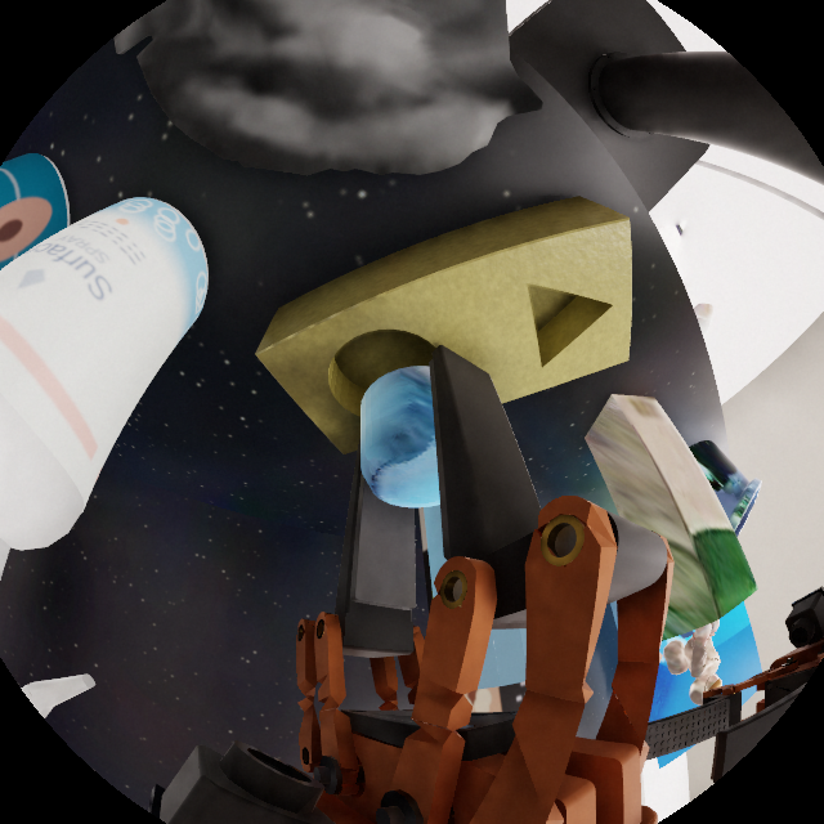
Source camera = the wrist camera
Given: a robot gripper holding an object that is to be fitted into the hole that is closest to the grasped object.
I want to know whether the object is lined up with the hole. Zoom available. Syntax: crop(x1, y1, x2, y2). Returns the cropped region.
crop(300, 270, 560, 530)
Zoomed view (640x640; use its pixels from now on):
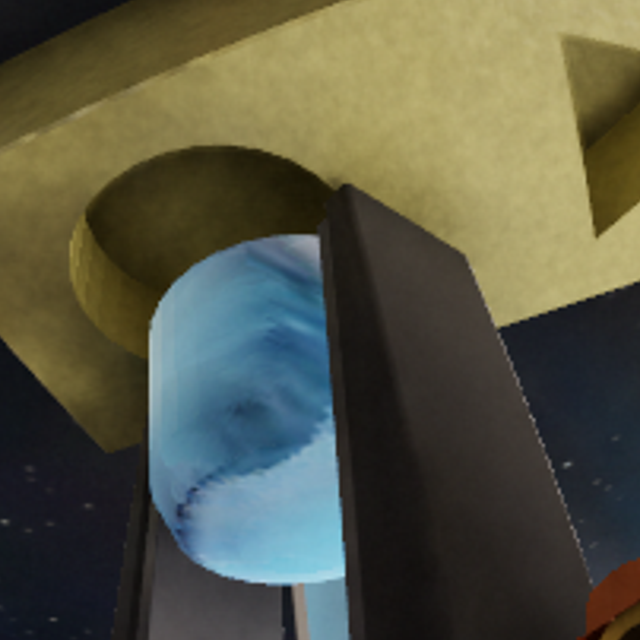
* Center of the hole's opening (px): (216, 271)
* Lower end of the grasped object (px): (284, 340)
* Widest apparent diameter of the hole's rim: 292 px
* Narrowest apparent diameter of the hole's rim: 225 px
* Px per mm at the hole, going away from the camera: 5.6
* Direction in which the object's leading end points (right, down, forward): [-0.10, -0.72, 0.68]
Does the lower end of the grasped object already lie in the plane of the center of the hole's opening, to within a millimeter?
No
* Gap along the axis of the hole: 4.0 mm
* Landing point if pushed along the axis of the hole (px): (282, 321)
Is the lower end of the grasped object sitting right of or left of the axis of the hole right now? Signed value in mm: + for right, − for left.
8.9
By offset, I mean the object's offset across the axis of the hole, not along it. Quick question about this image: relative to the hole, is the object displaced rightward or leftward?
It's displaced rightward.
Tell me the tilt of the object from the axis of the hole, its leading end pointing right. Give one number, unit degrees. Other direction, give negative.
-1
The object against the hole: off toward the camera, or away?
away
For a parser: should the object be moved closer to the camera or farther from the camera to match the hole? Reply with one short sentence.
It should be moved closer to the camera.
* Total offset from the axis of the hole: 13.8 mm
